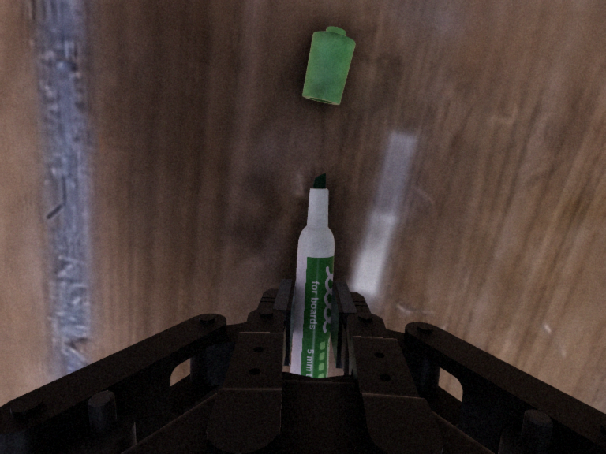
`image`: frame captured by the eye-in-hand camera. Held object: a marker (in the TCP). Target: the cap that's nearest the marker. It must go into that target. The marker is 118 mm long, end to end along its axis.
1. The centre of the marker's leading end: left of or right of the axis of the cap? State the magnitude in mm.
7.2 mm right
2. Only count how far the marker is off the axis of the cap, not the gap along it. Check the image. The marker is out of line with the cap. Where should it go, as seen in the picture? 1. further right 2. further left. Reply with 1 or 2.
2
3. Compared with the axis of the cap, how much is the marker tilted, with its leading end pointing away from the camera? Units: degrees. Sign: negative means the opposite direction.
7
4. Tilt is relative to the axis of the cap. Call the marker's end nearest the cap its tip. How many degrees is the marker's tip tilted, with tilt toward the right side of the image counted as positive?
-10°
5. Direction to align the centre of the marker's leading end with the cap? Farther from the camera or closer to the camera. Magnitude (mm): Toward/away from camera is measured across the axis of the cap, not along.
Unclear from this view: somewhere between 4.0 mm closer and 15.0 mm farther. I'd look again from closer, or from another side.
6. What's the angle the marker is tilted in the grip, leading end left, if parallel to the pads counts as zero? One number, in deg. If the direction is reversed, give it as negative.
-1
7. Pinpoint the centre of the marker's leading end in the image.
x=322, y=173
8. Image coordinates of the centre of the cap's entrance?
x=320, y=100
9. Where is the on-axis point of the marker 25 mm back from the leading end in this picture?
x=318, y=231
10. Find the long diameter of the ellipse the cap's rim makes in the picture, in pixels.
24
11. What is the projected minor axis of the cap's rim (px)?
2
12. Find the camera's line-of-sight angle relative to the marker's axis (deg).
89
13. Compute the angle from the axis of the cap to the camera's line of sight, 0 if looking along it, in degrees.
85
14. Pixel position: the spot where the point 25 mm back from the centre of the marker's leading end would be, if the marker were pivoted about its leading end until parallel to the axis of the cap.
x=309, y=228
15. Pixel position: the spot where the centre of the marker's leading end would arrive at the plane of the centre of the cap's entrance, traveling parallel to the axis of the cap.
x=338, y=104
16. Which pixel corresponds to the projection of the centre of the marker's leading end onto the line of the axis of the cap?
x=305, y=169
